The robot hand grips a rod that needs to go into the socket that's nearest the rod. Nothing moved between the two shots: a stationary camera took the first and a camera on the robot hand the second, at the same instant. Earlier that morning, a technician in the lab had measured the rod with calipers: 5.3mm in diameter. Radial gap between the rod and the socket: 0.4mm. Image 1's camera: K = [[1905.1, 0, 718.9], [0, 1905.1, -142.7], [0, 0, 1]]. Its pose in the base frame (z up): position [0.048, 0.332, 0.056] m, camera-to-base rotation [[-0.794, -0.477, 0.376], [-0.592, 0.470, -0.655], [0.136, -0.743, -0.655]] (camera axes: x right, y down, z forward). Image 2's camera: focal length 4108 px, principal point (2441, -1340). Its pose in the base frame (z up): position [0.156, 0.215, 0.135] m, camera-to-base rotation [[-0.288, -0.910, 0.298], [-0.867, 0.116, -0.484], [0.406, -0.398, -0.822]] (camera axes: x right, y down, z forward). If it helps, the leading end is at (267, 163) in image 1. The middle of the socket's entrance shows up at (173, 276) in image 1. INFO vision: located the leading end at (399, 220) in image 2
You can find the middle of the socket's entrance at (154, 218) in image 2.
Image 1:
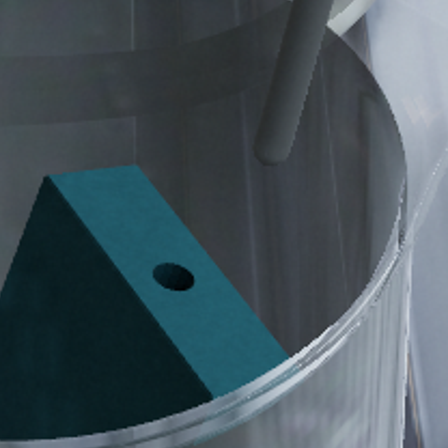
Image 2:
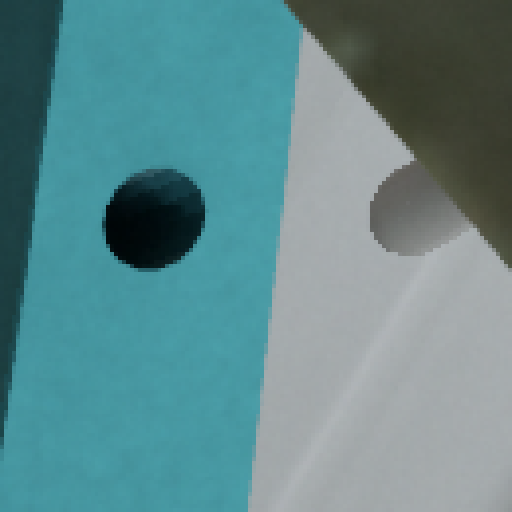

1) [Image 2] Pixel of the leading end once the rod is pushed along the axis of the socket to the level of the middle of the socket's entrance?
(226, 279)
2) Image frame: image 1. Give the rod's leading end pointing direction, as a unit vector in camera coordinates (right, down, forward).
[-0.31, 0.90, 0.32]
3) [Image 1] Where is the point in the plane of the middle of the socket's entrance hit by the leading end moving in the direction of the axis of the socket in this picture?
(214, 288)
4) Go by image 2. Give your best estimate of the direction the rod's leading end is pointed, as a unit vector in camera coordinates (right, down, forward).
[-0.70, 0.47, 0.54]
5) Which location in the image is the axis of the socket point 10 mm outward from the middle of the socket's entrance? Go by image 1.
(196, 222)
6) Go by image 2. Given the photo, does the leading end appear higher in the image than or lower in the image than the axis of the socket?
lower
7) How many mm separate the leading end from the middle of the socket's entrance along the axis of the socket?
22.8 mm
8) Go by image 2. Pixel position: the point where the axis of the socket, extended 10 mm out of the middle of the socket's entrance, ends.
(227, 192)
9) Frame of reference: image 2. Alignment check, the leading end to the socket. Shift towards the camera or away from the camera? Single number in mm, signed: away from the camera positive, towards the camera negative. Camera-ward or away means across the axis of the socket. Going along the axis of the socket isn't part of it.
-3.4
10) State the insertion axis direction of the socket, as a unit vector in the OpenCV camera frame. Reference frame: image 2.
[-0.76, 0.37, 0.54]
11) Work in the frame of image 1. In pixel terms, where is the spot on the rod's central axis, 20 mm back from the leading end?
(301, 41)
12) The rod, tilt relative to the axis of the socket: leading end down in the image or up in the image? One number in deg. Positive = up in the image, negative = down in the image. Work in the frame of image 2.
-6
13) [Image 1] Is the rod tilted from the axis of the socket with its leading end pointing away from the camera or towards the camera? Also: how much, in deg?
towards, 1°
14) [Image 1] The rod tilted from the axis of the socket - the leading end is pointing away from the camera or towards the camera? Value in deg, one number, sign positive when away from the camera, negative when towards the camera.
-1
